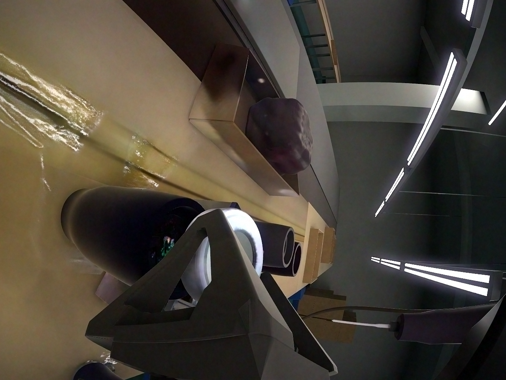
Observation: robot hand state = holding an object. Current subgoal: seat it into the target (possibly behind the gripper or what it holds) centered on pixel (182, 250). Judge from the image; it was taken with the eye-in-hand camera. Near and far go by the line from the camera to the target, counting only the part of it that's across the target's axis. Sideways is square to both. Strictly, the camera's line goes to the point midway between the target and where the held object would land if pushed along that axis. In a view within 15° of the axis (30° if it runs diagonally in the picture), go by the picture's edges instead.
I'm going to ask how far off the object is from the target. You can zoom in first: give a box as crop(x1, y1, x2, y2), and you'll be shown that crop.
crop(70, 150, 270, 350)
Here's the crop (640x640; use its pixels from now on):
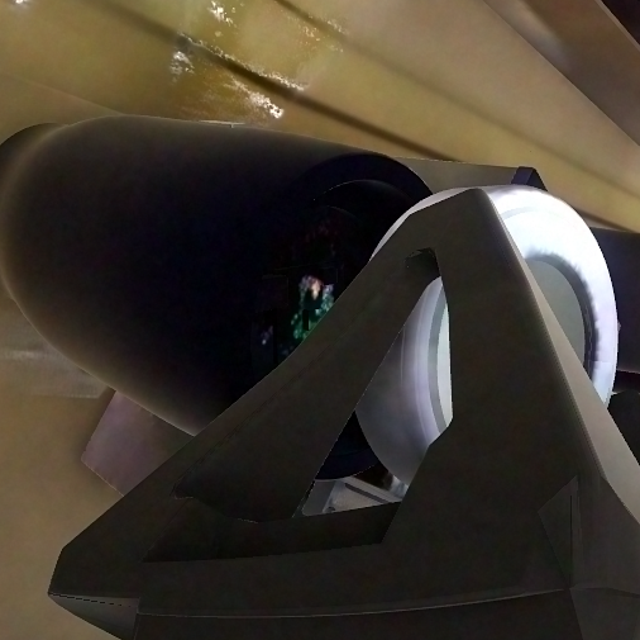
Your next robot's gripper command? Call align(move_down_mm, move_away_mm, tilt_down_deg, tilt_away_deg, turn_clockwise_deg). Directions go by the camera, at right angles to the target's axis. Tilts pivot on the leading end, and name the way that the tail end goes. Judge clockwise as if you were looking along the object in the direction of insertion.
align(1.2, 4.0, 5, 11, 0)
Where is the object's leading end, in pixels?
(473,344)
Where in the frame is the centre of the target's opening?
(361,321)
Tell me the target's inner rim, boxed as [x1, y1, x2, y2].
[252, 181, 444, 454]
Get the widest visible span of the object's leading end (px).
310
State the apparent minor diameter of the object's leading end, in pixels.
216
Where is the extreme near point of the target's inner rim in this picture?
(257,291)
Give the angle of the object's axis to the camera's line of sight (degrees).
47
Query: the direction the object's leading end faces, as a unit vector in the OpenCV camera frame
[-0.83, 0.10, 0.55]
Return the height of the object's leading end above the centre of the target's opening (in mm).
32
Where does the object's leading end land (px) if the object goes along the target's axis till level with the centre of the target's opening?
(351,313)
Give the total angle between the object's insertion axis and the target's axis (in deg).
12
